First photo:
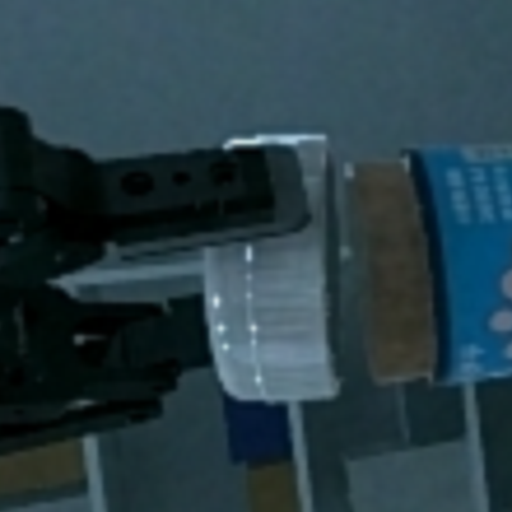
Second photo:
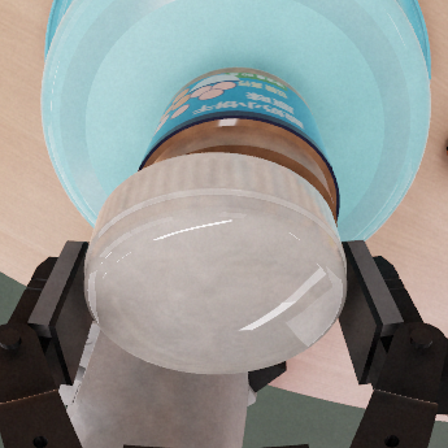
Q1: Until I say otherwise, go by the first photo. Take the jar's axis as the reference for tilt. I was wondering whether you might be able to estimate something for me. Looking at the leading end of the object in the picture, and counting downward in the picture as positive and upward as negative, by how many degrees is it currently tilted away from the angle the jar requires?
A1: +4°

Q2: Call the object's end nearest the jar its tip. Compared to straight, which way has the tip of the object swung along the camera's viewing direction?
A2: Toward the camera

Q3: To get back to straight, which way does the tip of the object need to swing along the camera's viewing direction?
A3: Away from the camera

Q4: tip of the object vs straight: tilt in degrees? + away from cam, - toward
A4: -6°

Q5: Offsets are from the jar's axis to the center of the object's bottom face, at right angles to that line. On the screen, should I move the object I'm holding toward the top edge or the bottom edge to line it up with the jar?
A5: bottom

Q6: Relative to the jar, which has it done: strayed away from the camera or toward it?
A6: toward
